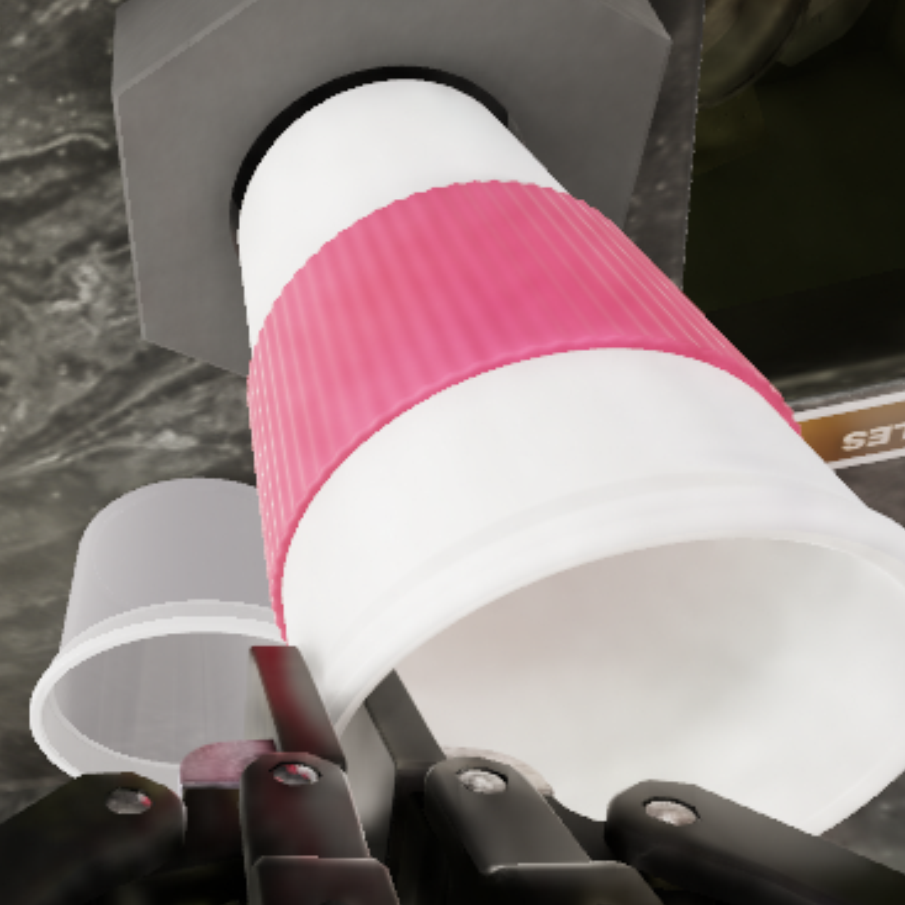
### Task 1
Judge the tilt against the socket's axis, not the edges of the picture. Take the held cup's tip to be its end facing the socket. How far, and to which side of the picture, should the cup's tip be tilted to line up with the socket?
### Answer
6° to the right
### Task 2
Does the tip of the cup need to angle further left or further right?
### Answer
Further right
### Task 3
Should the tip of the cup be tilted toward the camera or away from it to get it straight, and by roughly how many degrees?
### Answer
Toward the camera, 5°
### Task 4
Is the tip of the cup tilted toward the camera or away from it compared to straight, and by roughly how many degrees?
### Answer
Away from the camera, 5°
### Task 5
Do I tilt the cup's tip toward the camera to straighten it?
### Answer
Yes.
